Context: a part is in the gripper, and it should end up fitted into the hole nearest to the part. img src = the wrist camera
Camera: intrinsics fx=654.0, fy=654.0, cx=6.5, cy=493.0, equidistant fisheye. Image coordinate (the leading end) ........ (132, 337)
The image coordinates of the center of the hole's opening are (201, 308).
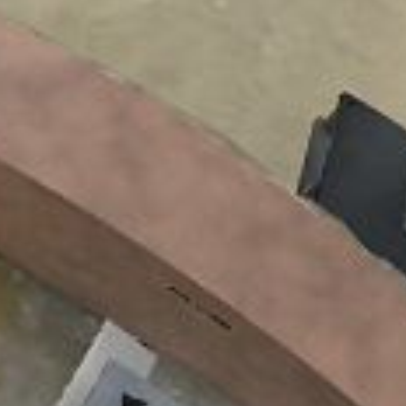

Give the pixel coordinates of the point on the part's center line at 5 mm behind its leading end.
(123, 353)
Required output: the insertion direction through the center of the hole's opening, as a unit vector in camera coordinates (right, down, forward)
[0.52, -0.85, 0.01]
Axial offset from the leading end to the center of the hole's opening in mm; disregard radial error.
17 mm
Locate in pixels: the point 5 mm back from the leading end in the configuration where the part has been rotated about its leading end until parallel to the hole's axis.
(123, 353)
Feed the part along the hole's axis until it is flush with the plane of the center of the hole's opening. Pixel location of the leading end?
(162, 288)
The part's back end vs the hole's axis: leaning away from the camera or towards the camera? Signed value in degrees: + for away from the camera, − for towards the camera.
2
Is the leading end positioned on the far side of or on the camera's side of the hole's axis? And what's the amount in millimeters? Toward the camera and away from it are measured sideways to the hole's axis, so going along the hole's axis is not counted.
Can't tell exactly from this view: somewhere between 0 mm and 11 mm to the far side. A closer look or another angle would help.
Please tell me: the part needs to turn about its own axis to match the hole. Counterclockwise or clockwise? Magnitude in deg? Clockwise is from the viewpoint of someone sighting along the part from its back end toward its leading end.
Counterclockwise, 18 degrees
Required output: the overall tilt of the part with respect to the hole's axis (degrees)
2 degrees
